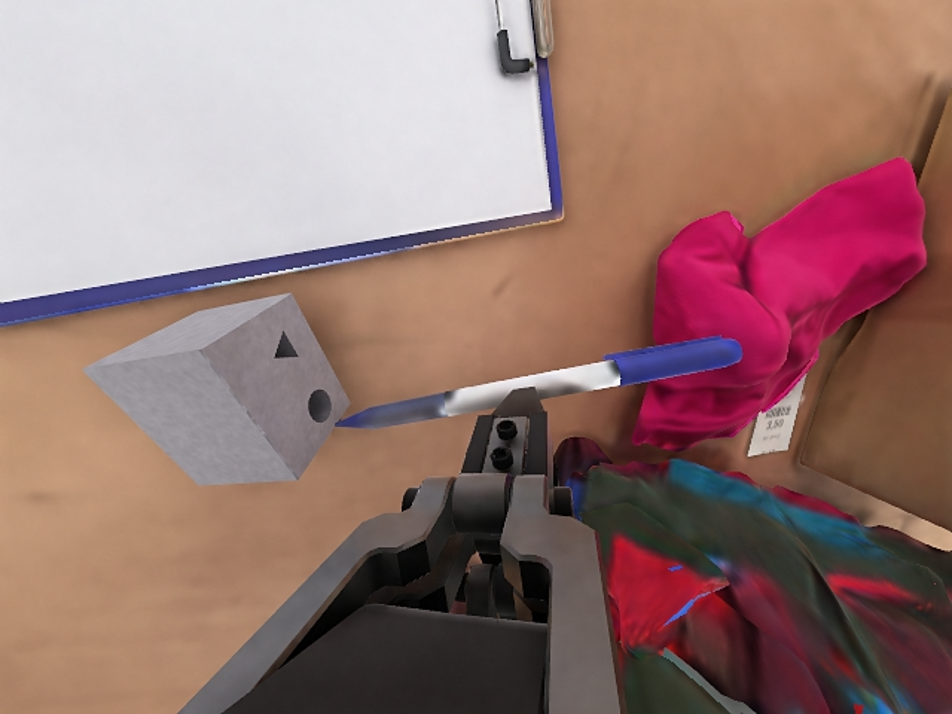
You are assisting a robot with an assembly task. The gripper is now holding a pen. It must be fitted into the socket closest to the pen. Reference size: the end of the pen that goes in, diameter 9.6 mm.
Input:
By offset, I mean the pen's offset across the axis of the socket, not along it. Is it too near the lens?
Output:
Yes
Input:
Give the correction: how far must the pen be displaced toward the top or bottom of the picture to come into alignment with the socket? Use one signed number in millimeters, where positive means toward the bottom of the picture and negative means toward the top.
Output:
-8.6 mm
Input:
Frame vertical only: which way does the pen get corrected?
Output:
Toward the top
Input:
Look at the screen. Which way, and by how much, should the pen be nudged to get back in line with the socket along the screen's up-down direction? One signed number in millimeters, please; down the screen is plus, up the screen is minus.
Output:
-8.6 mm
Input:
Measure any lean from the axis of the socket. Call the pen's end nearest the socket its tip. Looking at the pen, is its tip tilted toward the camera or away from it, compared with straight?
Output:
toward
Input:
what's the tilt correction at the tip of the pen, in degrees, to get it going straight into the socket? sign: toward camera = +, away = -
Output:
-7.2°
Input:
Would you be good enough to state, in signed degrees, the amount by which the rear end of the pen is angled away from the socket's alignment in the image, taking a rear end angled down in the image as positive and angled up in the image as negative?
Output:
-4.7°
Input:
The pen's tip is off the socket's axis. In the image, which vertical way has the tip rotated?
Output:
Down
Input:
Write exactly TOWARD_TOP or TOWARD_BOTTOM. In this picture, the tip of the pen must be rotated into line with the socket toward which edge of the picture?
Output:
TOWARD_TOP
